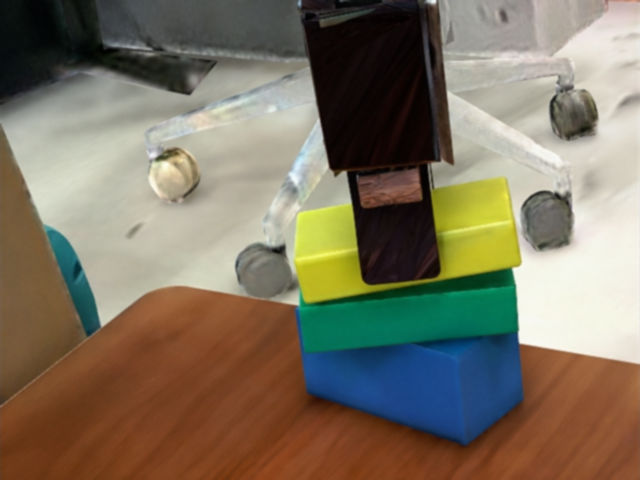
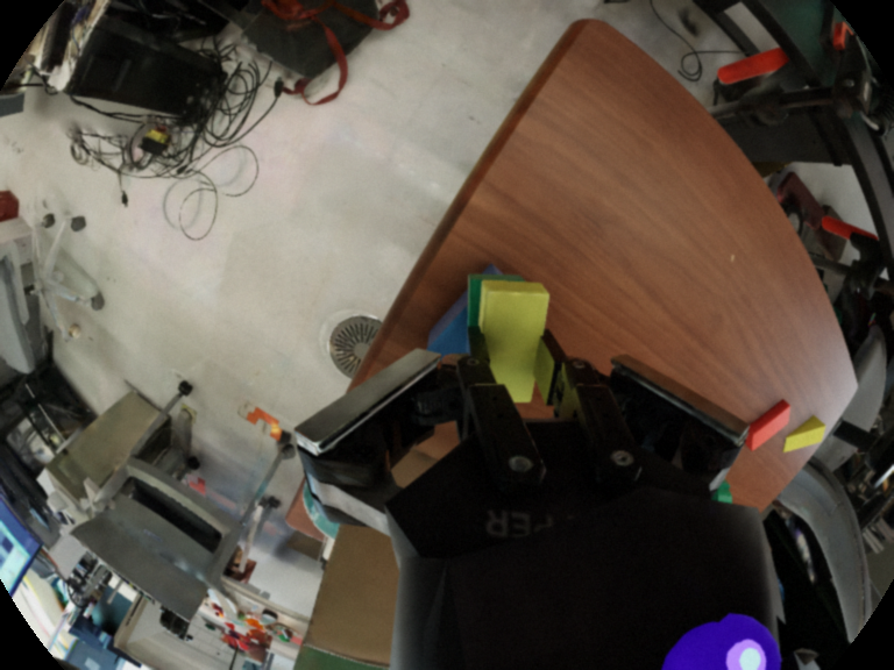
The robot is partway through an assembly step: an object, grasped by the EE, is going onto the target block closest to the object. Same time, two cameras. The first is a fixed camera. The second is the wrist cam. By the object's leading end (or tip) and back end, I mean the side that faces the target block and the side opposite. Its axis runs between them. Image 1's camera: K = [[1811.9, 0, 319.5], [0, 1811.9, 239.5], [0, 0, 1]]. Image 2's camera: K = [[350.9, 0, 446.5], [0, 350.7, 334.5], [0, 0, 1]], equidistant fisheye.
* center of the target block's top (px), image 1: (404, 274)
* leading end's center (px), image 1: (411, 262)
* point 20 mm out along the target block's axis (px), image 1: (398, 210)
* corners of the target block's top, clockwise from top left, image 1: (298, 263), (506, 241), (517, 285), (298, 308)
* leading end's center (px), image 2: (505, 337)
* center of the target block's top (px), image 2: (495, 337)
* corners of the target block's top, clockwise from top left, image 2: (469, 279), (526, 280), (516, 387), (466, 387)
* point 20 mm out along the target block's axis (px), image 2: (499, 353)
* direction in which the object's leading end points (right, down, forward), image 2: [0.01, -0.46, 0.89]
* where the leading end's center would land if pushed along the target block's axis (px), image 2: (504, 333)
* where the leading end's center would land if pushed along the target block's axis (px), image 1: (413, 280)
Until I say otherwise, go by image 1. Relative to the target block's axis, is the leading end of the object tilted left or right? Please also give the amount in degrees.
right, 5°
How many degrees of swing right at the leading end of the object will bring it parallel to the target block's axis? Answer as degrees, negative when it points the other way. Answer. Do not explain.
-5
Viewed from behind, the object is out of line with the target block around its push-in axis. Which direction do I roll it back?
Counterclockwise
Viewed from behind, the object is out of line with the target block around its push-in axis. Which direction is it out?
Clockwise
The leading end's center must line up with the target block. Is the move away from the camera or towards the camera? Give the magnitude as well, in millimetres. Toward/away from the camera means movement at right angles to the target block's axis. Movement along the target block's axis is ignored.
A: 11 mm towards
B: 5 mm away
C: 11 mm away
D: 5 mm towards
B
